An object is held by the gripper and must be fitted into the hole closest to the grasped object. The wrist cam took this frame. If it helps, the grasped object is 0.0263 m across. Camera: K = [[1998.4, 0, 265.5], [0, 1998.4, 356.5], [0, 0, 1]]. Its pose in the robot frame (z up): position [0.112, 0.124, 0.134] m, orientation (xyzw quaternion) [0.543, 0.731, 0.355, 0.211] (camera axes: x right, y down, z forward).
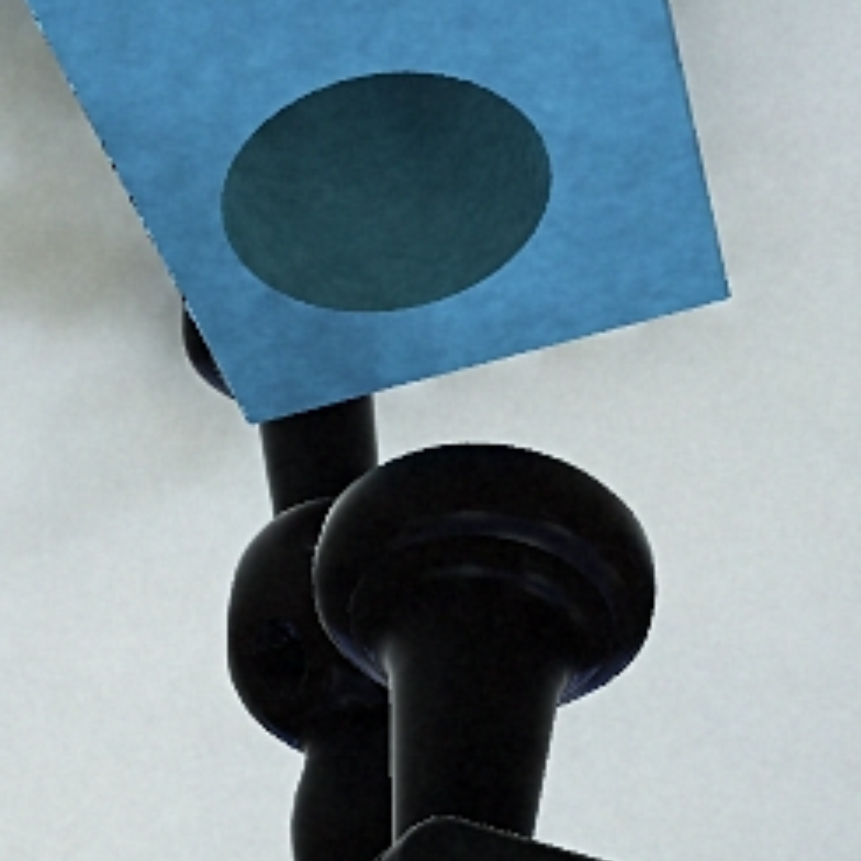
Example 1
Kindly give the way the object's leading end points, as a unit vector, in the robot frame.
[0.03, 0.24, -0.97]

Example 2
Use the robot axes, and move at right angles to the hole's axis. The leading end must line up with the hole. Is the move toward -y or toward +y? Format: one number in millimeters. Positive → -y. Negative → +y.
7

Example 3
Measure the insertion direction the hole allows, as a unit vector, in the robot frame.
[0.00, 0.00, -1.00]

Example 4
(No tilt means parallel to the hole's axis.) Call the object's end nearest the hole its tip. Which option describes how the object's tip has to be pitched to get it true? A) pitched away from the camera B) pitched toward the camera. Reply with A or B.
B

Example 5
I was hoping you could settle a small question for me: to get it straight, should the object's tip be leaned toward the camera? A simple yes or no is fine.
Yes

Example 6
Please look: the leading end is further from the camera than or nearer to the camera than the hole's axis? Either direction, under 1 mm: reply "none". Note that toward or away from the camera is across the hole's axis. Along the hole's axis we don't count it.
Further

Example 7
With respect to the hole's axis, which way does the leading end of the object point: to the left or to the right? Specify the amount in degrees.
11 degrees right

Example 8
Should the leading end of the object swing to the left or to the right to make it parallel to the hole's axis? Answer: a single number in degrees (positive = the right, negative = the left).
-11

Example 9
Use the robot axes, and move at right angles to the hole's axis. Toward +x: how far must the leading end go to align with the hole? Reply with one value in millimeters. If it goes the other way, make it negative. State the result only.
-7

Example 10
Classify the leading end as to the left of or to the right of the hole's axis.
Right

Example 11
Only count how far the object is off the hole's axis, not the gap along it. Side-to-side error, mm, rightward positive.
3 mm

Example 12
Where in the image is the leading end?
(485,555)

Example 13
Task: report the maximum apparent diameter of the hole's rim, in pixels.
332

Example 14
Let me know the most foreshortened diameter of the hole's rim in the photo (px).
236

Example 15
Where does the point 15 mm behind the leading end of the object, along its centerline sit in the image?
(472,708)

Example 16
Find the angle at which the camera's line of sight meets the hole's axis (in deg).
45

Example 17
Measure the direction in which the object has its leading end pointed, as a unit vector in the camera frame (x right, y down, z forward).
[0.14, -0.67, 0.73]

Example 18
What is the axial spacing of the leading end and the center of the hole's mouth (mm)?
32

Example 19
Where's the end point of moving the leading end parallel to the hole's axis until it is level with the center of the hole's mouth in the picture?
(431,265)

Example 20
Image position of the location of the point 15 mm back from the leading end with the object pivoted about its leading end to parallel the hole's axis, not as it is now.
(516,722)
